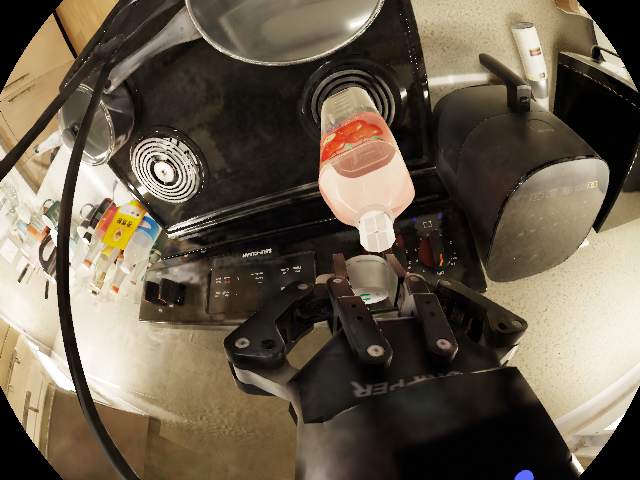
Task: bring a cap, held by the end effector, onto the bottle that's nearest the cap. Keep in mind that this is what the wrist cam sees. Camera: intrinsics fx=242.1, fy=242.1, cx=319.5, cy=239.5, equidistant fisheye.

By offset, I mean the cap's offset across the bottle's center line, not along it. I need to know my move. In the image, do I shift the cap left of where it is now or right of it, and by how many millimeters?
Right of it, 12 mm
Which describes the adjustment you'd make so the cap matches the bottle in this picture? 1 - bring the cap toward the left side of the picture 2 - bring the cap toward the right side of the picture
2
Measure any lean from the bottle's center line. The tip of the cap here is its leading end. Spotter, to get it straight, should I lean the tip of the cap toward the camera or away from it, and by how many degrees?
Away from the camera, 6°
